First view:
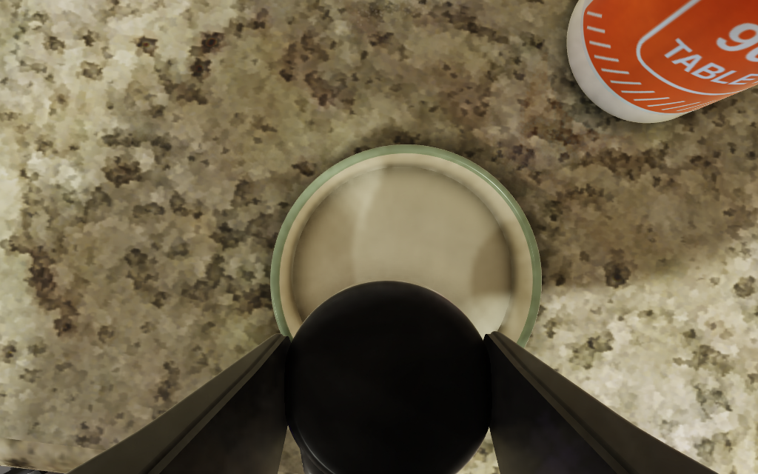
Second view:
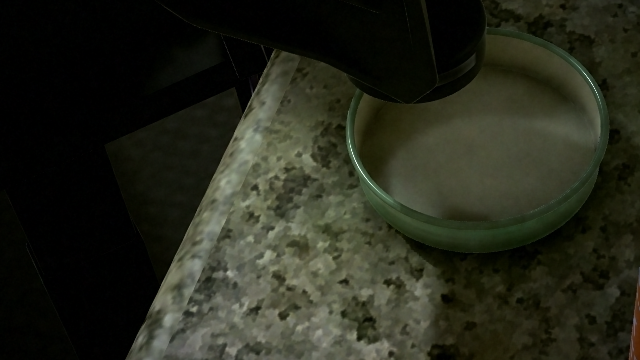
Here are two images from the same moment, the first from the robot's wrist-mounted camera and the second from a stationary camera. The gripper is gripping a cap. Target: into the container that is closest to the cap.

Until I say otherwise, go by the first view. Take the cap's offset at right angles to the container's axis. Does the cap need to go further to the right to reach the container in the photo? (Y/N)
Y
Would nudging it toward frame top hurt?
No
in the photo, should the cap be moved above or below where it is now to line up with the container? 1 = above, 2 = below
1
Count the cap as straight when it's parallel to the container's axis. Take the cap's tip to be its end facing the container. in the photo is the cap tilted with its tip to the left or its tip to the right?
right
